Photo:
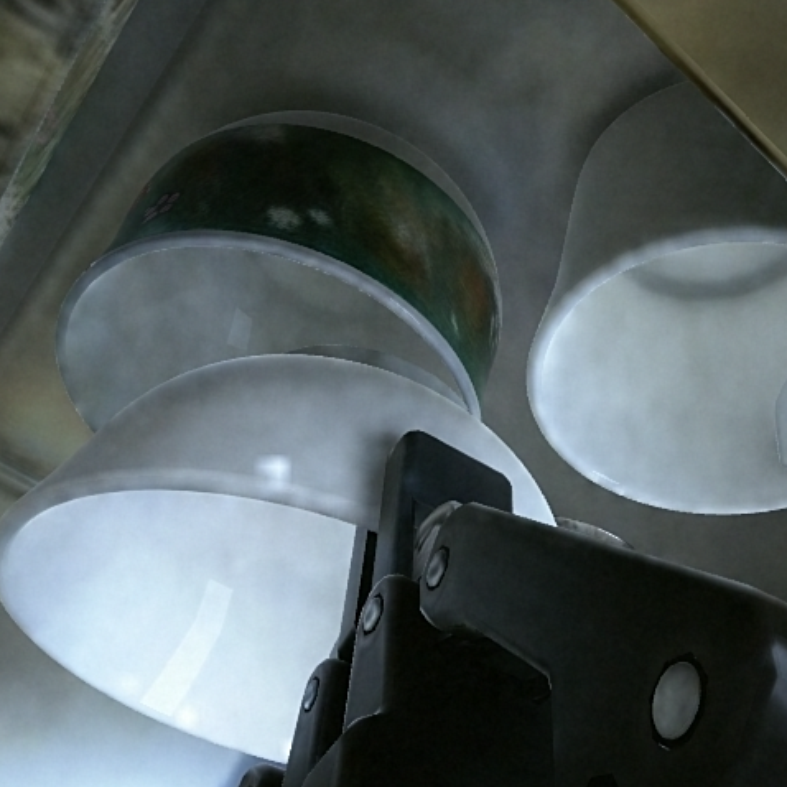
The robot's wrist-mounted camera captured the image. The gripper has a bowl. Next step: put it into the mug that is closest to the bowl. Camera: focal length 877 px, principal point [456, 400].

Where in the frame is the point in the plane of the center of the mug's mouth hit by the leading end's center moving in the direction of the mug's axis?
[371, 405]
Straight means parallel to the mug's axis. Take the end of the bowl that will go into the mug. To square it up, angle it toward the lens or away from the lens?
Away from the lens
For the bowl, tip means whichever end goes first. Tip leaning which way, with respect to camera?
Toward the camera.
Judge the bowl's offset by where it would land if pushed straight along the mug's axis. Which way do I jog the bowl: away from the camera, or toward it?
away
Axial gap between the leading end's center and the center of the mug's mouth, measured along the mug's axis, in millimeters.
9.2 mm
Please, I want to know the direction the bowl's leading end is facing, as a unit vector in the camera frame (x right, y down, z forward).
[0.17, -0.73, 0.66]
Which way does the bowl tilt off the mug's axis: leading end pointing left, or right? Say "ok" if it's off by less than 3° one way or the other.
ok
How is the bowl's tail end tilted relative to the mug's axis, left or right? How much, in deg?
0°
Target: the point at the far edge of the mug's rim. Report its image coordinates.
[235, 522]
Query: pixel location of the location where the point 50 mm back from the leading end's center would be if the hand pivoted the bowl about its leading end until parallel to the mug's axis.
[311, 599]
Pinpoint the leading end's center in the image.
[363, 431]
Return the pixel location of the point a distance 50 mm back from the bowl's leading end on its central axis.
[308, 601]
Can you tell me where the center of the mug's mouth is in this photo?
[267, 416]
